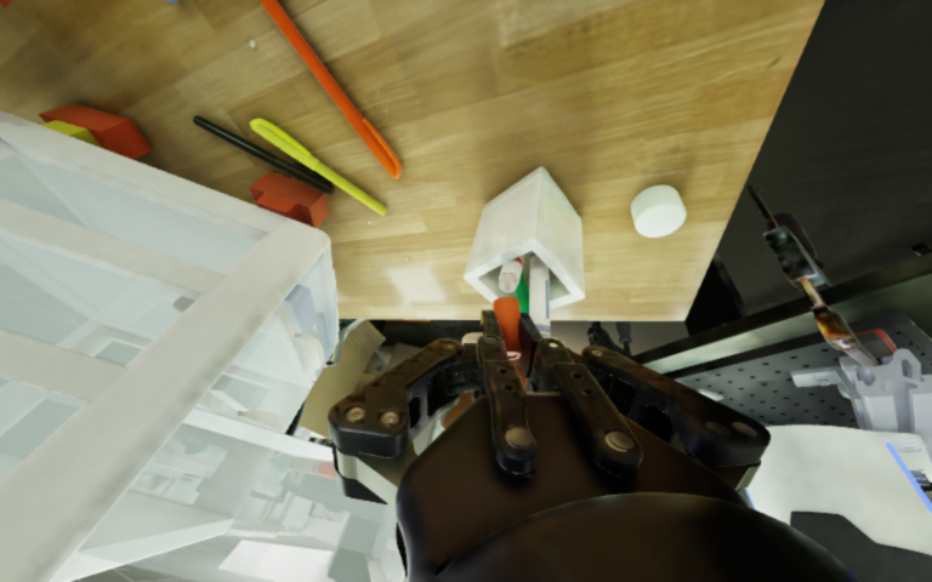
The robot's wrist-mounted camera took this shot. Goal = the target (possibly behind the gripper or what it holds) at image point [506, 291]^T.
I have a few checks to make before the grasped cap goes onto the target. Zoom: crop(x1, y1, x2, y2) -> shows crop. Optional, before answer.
crop(430, 230, 560, 360)
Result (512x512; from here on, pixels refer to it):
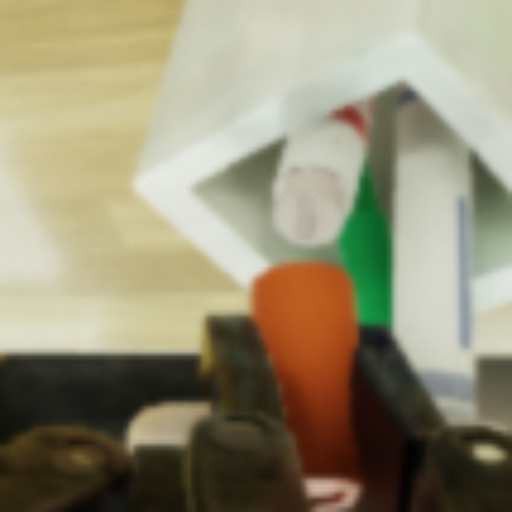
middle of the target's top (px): (302, 241)
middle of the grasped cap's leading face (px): (301, 286)
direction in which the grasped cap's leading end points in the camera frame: [0.02, -0.85, 0.52]
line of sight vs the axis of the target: 50°
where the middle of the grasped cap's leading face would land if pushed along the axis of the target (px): (314, 206)

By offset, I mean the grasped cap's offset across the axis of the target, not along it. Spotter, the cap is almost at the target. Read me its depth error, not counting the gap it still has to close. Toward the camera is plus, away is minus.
+9.3 mm

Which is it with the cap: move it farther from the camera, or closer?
Move it farther from the camera, 9.3 mm.

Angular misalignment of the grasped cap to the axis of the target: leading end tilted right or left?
left

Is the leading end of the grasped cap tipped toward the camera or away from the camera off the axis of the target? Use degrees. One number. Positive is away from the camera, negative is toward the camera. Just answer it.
-8

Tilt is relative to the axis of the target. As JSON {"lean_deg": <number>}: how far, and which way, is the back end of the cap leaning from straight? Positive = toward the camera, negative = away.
{"lean_deg": -8}
